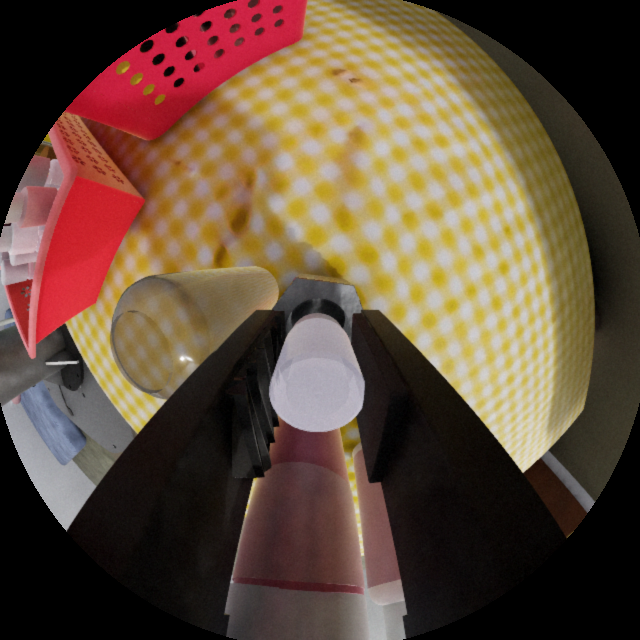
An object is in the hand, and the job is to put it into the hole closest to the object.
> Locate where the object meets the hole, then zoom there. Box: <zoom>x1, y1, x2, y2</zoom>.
<zoom>270, 240, 440, 410</zoom>
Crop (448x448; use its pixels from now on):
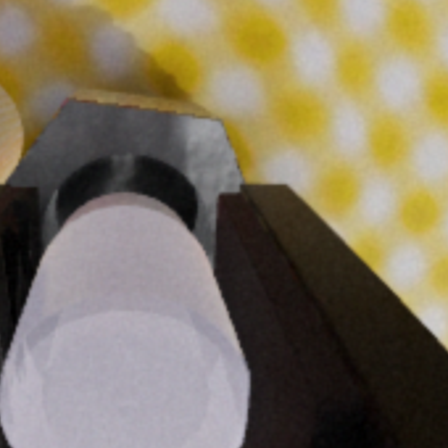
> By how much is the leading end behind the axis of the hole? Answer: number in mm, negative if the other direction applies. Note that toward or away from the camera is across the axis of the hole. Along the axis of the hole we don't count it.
3.3
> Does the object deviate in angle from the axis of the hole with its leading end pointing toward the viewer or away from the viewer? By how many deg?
0 degrees
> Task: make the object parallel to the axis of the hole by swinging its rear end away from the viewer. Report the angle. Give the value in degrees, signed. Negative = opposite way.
0
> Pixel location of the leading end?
[124, 262]
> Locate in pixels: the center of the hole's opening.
[126, 237]
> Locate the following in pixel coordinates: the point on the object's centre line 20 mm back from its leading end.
[124, 312]
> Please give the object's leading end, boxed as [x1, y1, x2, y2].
[53, 192, 195, 327]
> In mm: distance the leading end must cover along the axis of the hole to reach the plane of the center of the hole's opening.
3.0 mm
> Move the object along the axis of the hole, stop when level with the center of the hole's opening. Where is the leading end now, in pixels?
[124, 256]
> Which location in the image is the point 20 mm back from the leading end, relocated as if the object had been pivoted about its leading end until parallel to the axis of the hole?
[124, 313]
